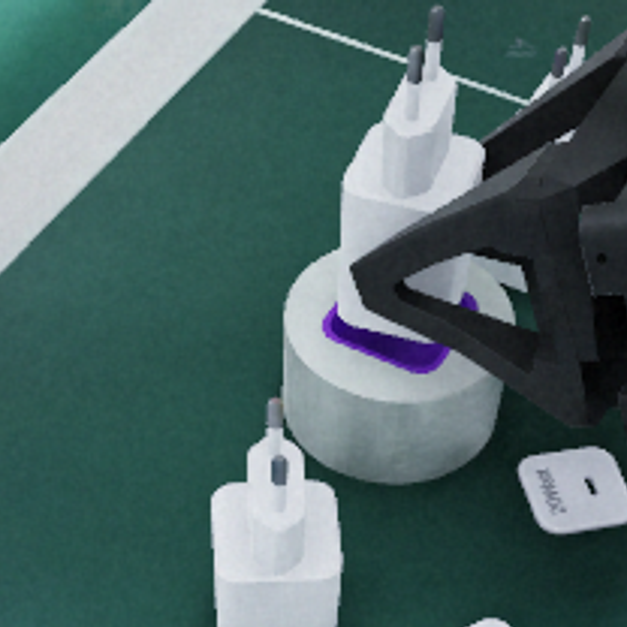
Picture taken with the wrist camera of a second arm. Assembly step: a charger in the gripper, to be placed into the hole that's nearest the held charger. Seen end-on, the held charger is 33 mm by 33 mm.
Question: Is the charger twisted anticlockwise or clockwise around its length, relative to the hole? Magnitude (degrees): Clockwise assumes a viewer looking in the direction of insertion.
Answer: 9.3 degrees anticlockwise
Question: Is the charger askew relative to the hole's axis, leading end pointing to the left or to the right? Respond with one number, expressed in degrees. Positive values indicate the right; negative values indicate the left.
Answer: 1.4
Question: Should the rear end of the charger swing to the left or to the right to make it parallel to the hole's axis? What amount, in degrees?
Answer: 1.4 degrees right
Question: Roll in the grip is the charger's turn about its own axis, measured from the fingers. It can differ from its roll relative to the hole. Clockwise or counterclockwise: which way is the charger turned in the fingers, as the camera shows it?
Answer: counterclockwise
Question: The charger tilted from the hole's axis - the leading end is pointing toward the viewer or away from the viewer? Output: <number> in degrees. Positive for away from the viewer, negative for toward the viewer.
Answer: -0.9
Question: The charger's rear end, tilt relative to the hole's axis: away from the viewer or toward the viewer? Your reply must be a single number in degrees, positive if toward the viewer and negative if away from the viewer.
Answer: -0.9
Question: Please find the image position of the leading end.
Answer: [402, 298]
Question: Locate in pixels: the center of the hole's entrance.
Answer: [400, 316]
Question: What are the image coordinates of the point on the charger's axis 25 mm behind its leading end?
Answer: [409, 225]
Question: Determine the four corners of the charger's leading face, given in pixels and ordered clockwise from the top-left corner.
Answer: [366, 251], [470, 275], [440, 348], [332, 322]
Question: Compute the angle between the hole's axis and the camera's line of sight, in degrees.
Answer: 48.7
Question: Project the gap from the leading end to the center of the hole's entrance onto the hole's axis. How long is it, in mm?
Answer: 6.8 mm
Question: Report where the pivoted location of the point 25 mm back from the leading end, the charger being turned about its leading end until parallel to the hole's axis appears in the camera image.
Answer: [411, 226]
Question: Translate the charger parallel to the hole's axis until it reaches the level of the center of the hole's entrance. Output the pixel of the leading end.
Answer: [400, 316]
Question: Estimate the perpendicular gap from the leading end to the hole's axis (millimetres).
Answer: 0.4
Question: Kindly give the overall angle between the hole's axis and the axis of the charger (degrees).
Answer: 1.7
